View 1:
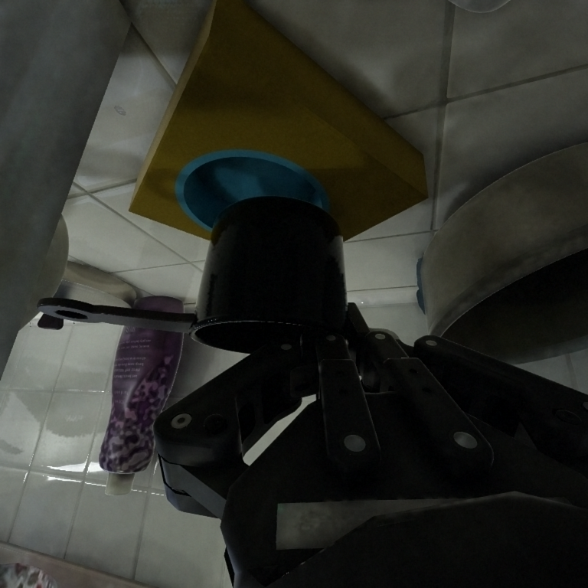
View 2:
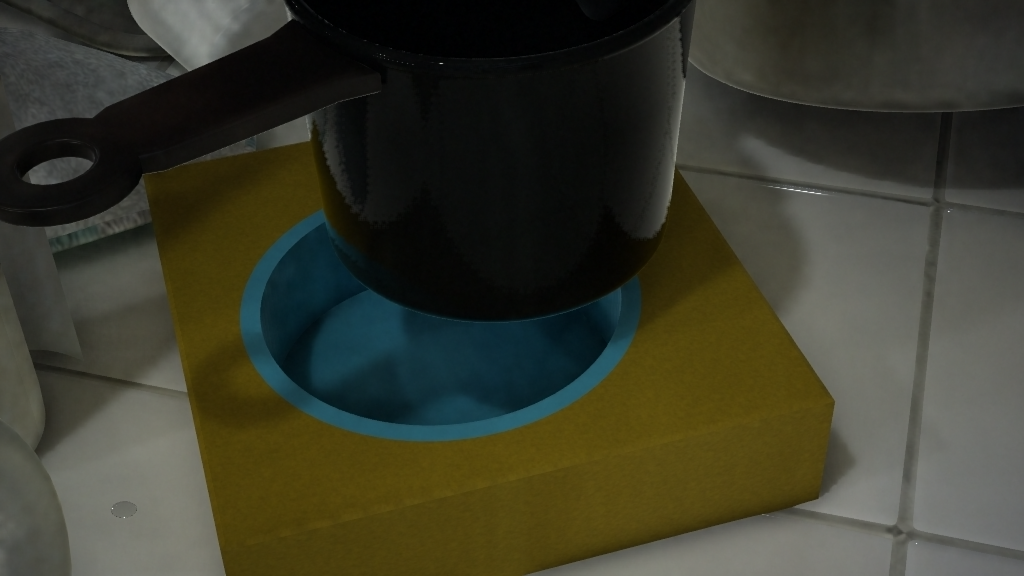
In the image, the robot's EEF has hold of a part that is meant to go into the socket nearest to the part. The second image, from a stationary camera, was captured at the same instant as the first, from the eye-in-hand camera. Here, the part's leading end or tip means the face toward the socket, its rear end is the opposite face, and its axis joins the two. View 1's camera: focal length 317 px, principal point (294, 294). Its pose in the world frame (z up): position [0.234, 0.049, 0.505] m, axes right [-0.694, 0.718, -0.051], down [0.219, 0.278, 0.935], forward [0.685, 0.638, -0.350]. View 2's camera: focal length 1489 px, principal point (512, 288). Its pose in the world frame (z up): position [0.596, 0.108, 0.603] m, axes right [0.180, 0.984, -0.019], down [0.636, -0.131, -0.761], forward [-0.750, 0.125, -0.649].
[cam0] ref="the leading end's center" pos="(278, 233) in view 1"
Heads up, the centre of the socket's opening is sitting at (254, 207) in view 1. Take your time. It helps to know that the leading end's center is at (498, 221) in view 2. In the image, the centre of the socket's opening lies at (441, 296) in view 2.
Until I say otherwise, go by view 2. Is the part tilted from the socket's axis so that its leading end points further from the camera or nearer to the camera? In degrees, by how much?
Nearer, 1 degree
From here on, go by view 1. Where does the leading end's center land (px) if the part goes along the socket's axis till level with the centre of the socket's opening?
(280, 214)
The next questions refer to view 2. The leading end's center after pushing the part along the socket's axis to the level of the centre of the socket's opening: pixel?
(499, 268)
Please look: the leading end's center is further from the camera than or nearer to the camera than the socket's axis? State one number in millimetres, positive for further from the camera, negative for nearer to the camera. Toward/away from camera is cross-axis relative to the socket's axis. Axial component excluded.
8
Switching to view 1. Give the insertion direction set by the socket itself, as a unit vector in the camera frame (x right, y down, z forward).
[0.05, -0.94, 0.35]
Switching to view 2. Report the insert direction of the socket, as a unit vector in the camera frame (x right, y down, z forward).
[0.02, 0.76, 0.65]
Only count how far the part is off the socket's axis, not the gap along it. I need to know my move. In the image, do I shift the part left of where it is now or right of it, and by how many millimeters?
Left of it, 13 mm
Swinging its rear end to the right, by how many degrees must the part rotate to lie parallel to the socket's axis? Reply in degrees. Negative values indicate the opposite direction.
0
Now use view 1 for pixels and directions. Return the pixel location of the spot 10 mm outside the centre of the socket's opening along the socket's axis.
(252, 223)
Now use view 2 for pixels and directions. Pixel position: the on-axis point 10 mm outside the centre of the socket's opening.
(439, 259)
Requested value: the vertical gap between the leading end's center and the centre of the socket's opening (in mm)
13 mm
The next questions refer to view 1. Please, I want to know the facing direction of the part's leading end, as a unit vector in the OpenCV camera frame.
[0.04, -0.93, 0.36]
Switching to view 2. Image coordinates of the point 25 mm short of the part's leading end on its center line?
(494, 120)
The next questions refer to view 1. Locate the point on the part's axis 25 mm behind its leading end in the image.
(275, 274)
